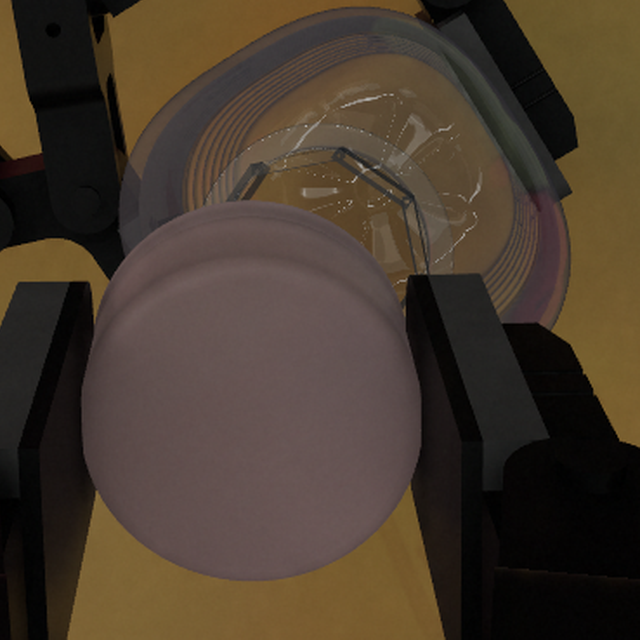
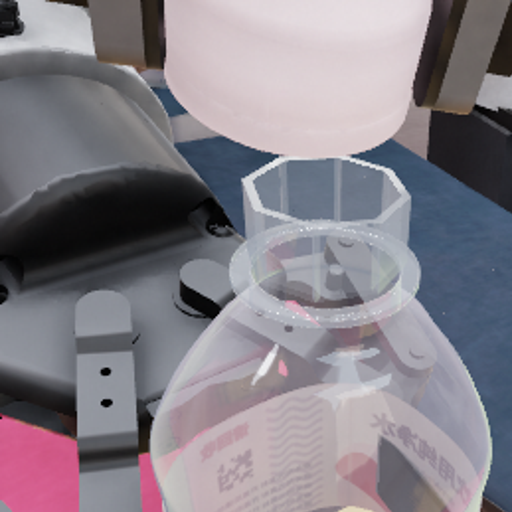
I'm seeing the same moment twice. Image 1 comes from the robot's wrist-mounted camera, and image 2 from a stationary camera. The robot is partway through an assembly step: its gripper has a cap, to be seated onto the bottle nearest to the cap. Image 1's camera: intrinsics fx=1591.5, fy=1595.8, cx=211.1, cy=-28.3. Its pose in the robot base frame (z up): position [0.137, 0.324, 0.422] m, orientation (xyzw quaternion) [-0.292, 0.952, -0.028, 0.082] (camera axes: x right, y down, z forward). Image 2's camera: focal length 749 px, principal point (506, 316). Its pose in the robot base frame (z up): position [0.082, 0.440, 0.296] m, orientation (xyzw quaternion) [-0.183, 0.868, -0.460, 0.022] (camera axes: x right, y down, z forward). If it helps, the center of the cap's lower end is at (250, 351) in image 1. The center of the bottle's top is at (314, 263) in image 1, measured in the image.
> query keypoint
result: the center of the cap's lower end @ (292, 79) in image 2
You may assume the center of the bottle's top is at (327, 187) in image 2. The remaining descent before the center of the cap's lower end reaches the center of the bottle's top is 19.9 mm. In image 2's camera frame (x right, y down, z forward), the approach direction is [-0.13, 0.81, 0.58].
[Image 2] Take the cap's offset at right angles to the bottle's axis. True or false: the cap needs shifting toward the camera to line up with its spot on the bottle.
False
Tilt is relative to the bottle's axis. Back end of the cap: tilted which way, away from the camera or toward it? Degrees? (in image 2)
Toward the camera, 16°
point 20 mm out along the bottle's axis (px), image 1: (299, 279)
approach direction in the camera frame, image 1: [0.14, 0.10, 0.98]
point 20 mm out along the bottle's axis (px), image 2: (326, 63)
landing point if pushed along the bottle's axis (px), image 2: (296, 209)
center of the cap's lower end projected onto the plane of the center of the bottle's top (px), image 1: (270, 328)
